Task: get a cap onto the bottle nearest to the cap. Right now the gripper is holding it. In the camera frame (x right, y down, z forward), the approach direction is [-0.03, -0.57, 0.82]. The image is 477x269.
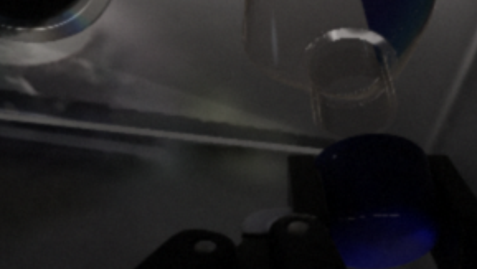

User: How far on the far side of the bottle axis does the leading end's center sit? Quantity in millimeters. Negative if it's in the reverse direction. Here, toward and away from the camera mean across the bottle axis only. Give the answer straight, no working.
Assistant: 2.0

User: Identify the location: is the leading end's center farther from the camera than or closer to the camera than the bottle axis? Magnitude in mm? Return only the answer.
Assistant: Farther, 2.0 mm

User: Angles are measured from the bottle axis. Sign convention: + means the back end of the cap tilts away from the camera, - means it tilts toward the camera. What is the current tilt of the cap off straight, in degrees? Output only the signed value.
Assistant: +10

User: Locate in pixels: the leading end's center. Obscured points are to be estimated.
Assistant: (368,169)

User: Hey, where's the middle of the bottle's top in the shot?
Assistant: (354,110)

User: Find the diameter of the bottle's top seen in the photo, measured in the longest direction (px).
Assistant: 86 px

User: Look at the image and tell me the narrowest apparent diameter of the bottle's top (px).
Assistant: 66 px

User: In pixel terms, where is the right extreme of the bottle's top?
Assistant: (397,102)

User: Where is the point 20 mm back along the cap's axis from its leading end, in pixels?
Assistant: (378,237)

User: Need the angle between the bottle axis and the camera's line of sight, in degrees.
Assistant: 40 degrees

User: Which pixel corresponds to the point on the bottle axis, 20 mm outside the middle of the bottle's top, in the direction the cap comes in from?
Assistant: (363,157)

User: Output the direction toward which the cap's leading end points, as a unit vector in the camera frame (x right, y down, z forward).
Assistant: [-0.02, -0.72, 0.70]

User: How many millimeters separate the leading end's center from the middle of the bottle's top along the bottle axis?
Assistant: 22.6 mm

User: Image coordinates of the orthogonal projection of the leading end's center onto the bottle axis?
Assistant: (364,164)

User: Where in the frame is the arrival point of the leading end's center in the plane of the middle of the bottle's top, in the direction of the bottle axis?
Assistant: (358,114)
